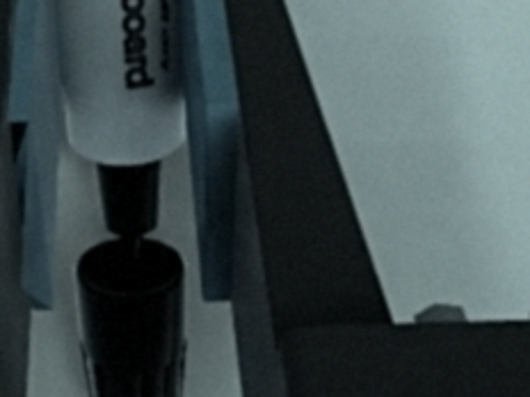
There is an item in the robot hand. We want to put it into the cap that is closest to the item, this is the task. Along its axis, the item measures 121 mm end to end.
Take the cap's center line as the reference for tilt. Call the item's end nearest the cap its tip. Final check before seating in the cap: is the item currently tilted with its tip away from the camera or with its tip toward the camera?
It is tilted with its tip 5° away from the camera.
